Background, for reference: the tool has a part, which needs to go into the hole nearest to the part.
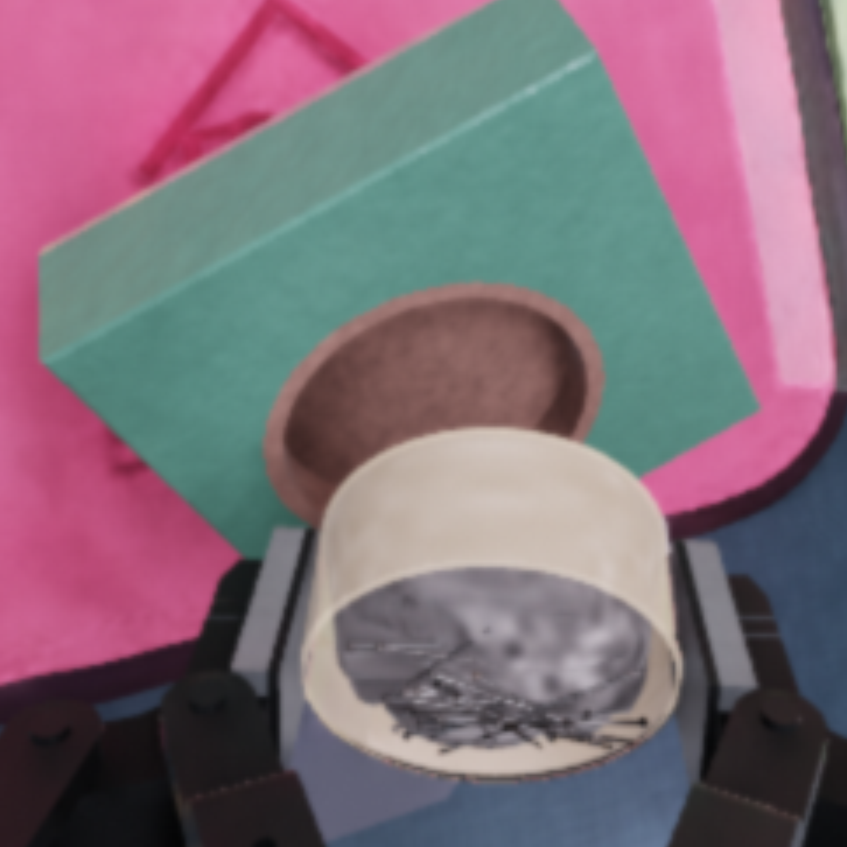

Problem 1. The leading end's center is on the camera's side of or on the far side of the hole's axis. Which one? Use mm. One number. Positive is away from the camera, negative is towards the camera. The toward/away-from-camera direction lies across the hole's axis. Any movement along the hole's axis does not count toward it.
-4

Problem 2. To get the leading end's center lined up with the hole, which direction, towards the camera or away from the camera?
Away

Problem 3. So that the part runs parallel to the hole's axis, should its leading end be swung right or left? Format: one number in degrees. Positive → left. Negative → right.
18.0

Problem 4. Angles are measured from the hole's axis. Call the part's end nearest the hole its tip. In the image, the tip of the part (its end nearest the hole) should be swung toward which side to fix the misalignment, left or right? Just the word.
left

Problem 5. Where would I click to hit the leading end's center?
(494, 545)

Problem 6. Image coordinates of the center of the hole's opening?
(440, 421)

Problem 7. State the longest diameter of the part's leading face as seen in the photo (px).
346

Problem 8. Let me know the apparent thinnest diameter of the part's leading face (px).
221

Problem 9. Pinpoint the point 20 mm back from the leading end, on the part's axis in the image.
(491, 653)

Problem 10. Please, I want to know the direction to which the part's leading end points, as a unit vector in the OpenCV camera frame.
[0.02, -0.57, 0.82]

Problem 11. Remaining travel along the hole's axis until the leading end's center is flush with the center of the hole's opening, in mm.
34 mm

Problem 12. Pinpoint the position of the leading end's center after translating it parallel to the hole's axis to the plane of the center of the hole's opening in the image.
(441, 406)

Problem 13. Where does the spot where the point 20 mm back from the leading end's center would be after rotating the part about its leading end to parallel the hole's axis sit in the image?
(532, 646)
